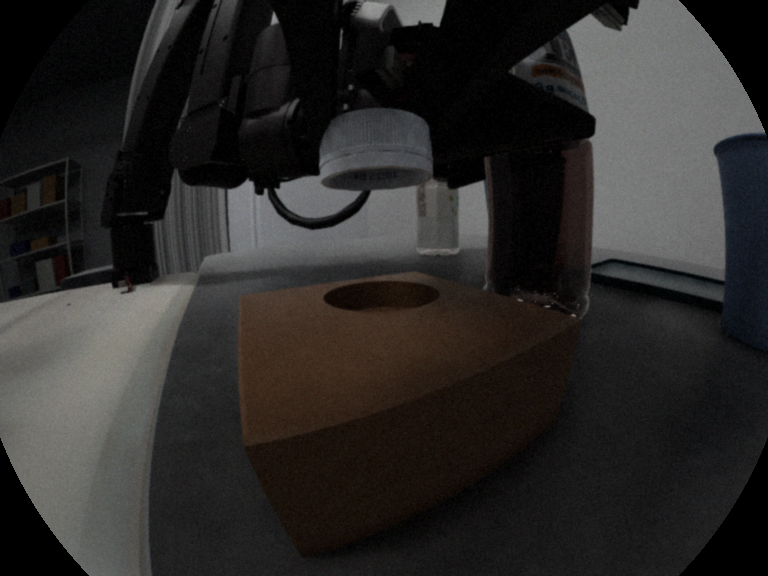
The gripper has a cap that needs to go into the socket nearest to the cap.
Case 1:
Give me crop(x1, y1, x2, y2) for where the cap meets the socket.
crop(190, 90, 470, 370)
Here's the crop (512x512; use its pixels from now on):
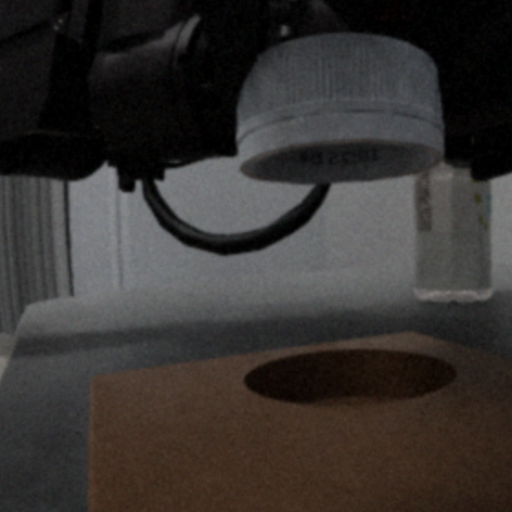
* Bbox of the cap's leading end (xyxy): [239, 140, 444, 184]
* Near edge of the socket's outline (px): (351, 405)
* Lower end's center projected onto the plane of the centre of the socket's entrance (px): (349, 372)
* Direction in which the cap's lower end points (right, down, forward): [0.06, 0.98, 0.17]
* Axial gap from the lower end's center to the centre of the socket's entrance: 3.11 cm
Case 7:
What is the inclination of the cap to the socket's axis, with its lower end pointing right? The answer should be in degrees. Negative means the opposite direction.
1.4
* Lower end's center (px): (342, 166)
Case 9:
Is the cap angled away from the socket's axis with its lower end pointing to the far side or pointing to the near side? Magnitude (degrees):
4.0° to the near side
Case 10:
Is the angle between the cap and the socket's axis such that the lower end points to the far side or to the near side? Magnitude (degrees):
4.0° to the near side
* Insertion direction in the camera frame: [0.03, 0.97, 0.24]
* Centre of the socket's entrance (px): (350, 371)
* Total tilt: 4.2°
